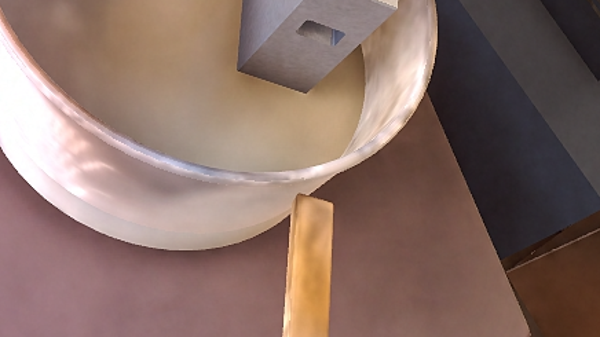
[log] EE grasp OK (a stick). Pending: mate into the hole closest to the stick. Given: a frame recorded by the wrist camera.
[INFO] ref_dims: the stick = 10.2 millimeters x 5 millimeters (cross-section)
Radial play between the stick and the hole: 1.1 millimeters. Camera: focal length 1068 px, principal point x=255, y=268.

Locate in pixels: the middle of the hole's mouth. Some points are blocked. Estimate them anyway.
x=320, y=33
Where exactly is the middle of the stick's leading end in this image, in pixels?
x=312, y=202
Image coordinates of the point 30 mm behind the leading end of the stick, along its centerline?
x=307, y=299
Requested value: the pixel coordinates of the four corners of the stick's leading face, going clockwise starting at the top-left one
x=298, y=191, x=334, y=202, x=326, y=213, x=290, y=202
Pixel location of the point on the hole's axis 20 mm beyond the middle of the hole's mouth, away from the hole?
x=317, y=96
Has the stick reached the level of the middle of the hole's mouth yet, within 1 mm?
no
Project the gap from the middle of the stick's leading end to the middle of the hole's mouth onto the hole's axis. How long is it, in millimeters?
50.6 mm
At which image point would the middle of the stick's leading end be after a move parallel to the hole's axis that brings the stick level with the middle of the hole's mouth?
x=320, y=36
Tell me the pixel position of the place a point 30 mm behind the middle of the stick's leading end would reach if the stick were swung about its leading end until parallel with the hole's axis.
x=307, y=312
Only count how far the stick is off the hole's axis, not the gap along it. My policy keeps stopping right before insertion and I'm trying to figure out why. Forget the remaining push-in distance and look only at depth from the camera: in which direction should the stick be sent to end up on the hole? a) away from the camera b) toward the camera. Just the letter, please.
b
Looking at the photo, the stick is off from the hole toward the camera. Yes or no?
No
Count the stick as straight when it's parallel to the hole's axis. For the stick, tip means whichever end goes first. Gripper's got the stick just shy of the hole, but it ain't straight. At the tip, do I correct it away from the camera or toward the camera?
Toward
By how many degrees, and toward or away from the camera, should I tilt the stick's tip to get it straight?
13.2 degrees, toward the camera.
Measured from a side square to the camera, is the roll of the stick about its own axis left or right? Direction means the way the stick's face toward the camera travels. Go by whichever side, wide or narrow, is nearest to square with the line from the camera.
right
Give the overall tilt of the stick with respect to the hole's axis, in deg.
13.2°
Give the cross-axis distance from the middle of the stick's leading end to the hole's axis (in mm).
1.6 mm
